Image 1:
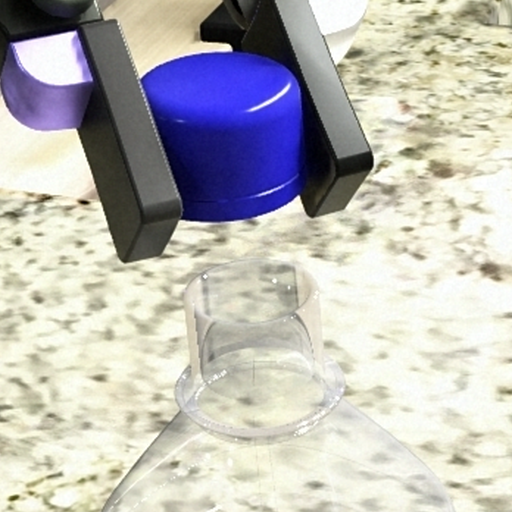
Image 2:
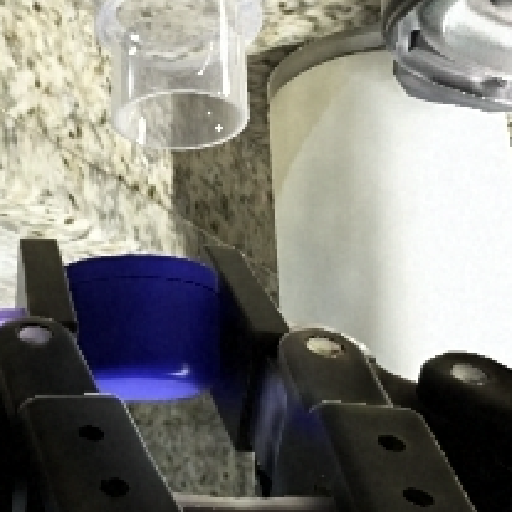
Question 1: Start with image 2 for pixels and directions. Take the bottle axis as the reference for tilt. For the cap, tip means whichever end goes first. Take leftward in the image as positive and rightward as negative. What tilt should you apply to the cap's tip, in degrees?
-2°

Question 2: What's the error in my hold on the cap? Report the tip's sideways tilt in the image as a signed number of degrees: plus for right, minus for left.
-2°

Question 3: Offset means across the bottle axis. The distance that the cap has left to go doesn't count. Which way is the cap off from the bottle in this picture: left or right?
left

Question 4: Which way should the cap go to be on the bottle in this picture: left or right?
right

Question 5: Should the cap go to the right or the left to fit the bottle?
It should go to the right.

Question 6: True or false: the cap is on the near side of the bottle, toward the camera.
False

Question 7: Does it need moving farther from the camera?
No.
